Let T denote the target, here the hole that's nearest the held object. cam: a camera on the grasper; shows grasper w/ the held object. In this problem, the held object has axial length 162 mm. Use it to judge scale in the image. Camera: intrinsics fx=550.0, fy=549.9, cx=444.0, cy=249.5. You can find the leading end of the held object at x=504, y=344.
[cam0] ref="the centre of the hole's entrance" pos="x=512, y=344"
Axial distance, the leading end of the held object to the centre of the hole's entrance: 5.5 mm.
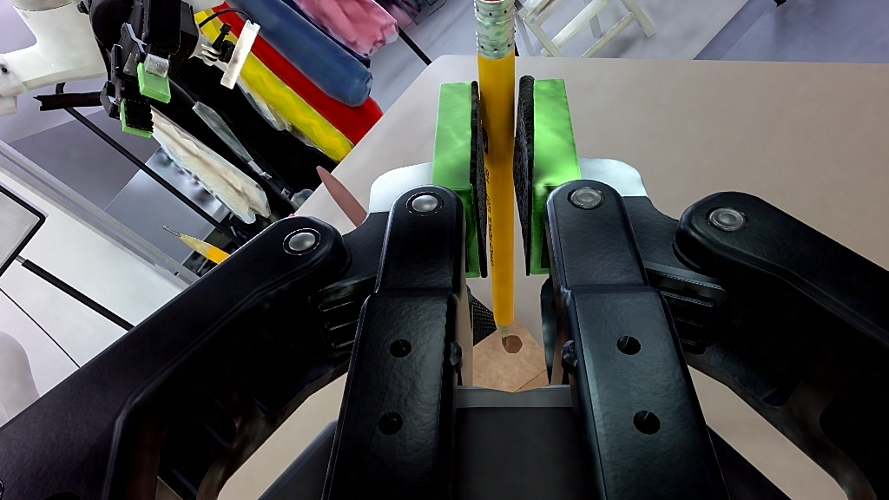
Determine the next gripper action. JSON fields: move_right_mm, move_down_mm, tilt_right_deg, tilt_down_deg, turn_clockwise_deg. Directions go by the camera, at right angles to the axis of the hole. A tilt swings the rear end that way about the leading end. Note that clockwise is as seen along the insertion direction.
{"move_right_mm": 3.4, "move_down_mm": -1.6, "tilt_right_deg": -1, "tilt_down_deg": 9, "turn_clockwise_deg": 0}
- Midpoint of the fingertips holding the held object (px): x=498, y=126
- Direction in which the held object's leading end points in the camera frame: [0.10, 0.54, 0.83]
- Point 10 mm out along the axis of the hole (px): x=512, y=338
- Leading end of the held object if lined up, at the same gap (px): x=512, y=340
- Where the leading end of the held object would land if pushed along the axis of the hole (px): x=504, y=348
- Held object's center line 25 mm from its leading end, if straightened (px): x=503, y=327
